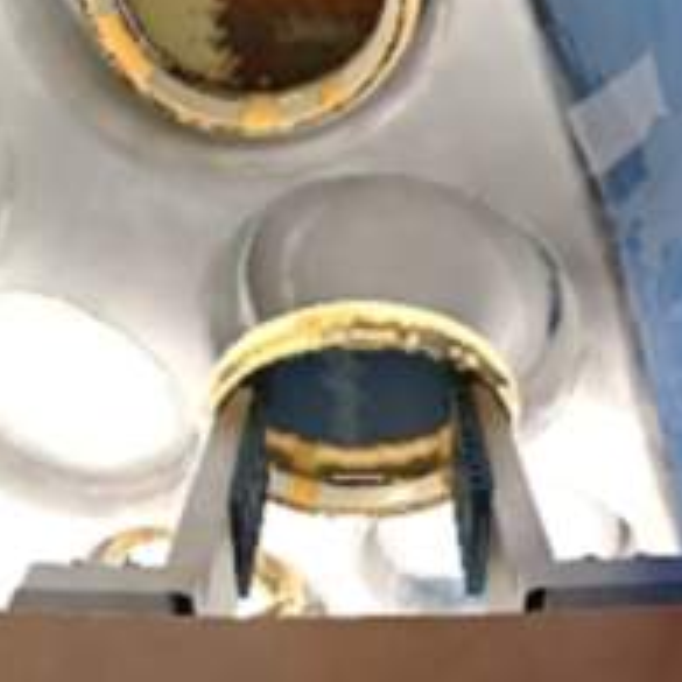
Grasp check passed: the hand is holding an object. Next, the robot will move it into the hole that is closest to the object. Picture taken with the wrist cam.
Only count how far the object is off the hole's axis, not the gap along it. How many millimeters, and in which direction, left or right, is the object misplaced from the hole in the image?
4.5 mm, left

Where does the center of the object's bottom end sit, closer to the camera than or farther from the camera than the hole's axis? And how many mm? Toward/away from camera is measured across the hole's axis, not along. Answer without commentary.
6.1 mm farther

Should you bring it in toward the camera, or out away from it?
In toward the camera

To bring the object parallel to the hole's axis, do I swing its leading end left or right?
right

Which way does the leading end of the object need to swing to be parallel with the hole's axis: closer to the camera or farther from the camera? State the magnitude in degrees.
9° farther
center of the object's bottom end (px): (360, 401)
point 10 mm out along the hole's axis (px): (386, 374)
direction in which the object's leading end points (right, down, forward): [-0.02, -0.80, 0.60]
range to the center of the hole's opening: 20.7 cm
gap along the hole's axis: 13.2 mm
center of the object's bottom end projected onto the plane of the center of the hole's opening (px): (368, 361)
